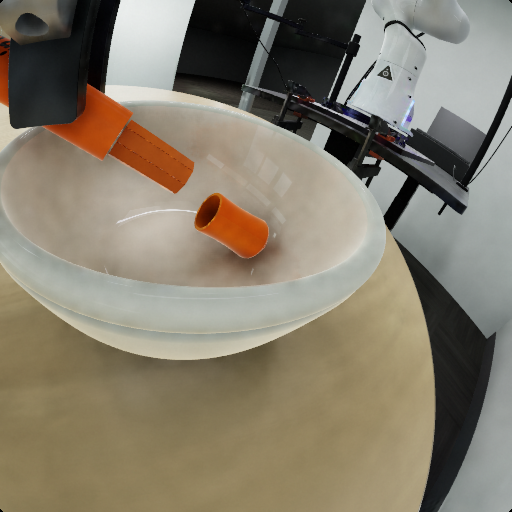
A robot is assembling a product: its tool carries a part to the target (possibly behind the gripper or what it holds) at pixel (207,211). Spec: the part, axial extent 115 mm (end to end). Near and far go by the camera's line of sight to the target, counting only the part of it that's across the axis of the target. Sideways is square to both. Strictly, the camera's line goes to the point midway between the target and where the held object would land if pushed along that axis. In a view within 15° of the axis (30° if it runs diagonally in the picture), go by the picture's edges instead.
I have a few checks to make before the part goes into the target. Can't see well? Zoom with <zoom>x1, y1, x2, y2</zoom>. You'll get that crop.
<zoom>80, 30, 290, 240</zoom>
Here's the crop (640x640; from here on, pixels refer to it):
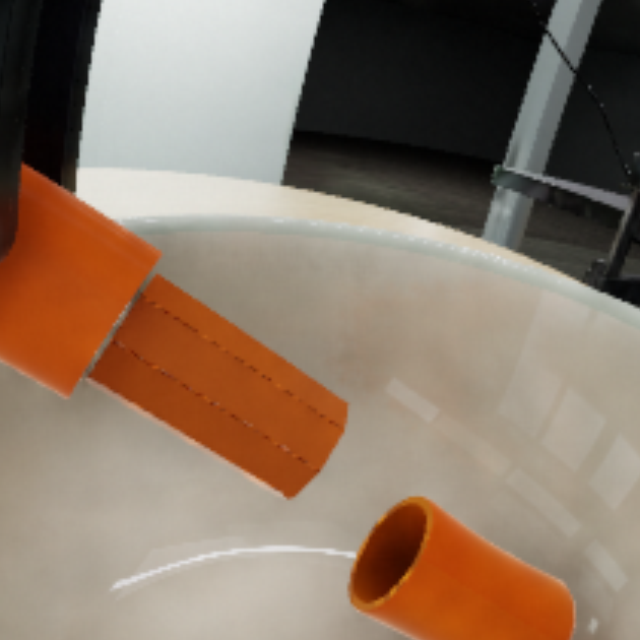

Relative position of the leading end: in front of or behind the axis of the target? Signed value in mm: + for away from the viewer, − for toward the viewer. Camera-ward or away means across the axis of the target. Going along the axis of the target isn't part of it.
-5.4

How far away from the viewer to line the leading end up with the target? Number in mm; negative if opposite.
5.4

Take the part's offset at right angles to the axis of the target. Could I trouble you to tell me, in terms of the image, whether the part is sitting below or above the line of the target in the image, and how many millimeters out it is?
Above, 5.6 mm

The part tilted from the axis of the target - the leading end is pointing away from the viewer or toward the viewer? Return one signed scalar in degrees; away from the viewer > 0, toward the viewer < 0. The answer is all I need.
0

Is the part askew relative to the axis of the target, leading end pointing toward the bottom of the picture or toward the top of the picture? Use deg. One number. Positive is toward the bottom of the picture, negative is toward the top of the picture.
0
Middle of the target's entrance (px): (388, 552)
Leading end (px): (312, 450)
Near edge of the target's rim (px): (410, 567)
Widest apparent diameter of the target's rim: 112 px
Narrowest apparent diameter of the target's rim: 49 px
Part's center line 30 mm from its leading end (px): (91, 310)
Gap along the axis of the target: 18.1 mm
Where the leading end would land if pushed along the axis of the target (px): (427, 525)
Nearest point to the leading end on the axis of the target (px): (275, 484)
